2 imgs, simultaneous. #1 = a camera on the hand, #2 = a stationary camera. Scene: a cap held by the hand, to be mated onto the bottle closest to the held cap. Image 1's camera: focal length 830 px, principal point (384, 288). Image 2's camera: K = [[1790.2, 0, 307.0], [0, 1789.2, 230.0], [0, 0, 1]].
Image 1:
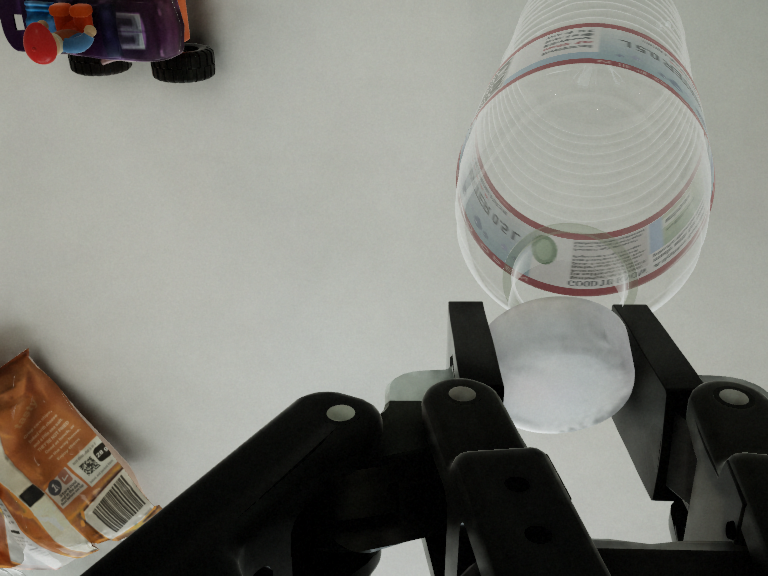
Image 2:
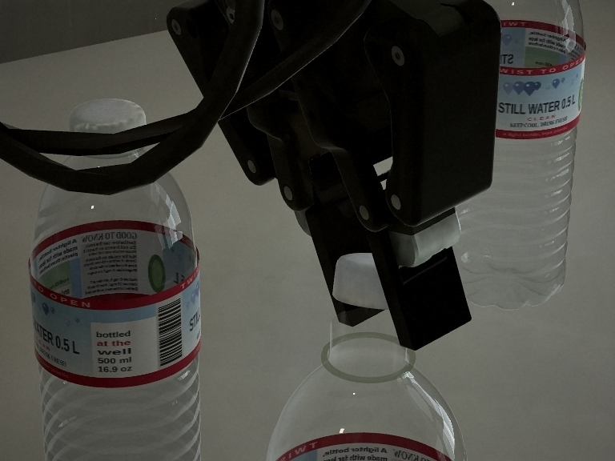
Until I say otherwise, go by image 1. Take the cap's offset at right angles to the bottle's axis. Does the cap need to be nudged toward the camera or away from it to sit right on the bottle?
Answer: Toward it
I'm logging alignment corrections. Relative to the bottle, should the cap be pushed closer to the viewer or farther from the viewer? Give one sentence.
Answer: It should be pushed closer to the viewer.
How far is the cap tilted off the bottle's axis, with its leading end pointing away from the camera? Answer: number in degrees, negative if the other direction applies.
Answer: -14
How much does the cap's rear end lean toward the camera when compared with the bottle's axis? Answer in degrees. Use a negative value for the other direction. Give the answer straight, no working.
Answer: -14
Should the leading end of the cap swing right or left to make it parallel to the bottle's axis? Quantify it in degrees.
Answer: Right, 14 degrees
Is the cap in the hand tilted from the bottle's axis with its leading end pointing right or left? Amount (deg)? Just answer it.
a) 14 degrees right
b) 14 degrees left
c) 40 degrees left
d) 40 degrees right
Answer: b
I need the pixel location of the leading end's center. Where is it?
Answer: (552, 345)
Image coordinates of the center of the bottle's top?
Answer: (564, 309)
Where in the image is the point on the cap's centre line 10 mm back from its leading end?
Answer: (558, 386)
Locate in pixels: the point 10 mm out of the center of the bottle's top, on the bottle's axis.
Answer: (559, 337)
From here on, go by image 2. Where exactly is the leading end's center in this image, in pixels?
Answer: (381, 300)
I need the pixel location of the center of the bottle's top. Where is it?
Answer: (369, 326)
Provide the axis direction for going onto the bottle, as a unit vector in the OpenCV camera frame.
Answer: [0.00, 0.89, 0.46]
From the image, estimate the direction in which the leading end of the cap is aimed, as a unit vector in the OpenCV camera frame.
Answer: [-0.08, 0.99, 0.15]
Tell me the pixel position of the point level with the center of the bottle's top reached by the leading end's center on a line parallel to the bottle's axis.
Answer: (381, 324)
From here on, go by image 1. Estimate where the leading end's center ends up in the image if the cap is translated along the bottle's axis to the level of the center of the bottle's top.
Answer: (556, 322)
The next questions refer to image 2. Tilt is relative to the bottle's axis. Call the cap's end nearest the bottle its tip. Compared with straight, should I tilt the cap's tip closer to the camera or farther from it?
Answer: Farther from the camera.
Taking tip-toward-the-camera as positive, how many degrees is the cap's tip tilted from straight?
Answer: 19 degrees
